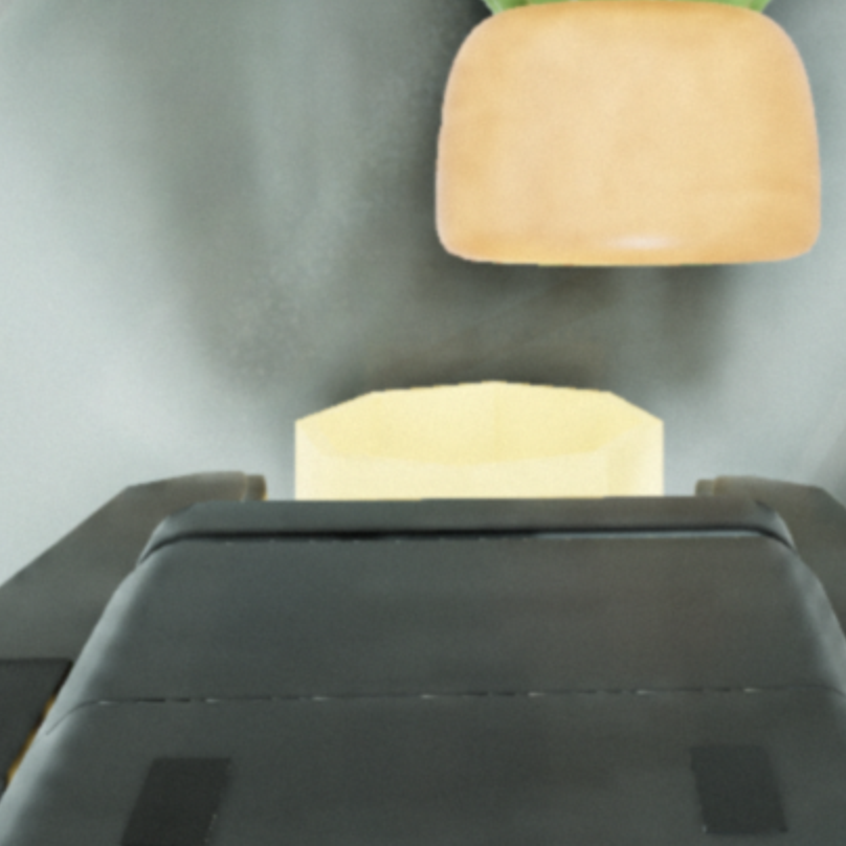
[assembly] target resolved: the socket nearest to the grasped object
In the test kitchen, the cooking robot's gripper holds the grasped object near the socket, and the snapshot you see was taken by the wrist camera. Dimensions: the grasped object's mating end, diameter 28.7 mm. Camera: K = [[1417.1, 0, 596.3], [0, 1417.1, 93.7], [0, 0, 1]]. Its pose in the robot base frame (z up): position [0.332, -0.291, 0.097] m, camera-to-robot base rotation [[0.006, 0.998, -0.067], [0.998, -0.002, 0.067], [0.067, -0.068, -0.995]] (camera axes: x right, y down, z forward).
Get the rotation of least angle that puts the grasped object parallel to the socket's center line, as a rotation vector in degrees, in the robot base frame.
[0, -5, -1]

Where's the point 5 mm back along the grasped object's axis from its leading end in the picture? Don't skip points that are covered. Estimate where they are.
(479, 478)

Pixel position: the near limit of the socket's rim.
(636, 263)

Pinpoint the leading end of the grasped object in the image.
(478, 419)

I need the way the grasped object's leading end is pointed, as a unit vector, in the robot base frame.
[-1.00, -0.01, 0.08]

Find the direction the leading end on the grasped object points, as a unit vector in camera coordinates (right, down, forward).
[-0.01, -1.00, -0.01]

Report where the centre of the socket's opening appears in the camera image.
(627, 256)

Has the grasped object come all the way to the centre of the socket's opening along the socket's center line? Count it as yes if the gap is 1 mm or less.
no

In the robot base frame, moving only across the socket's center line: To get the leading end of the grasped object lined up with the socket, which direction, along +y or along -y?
+y

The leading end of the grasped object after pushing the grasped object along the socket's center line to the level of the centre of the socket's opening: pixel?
(478, 263)

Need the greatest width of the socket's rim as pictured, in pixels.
317

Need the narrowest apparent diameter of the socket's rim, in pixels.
13

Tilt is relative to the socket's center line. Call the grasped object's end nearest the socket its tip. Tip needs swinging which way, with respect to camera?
Away from the camera.

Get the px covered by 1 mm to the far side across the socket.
0.7

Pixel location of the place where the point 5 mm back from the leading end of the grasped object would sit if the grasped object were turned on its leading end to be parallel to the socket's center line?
(478, 480)

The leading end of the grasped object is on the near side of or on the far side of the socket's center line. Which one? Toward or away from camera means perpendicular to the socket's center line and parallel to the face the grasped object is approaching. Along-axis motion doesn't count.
near side
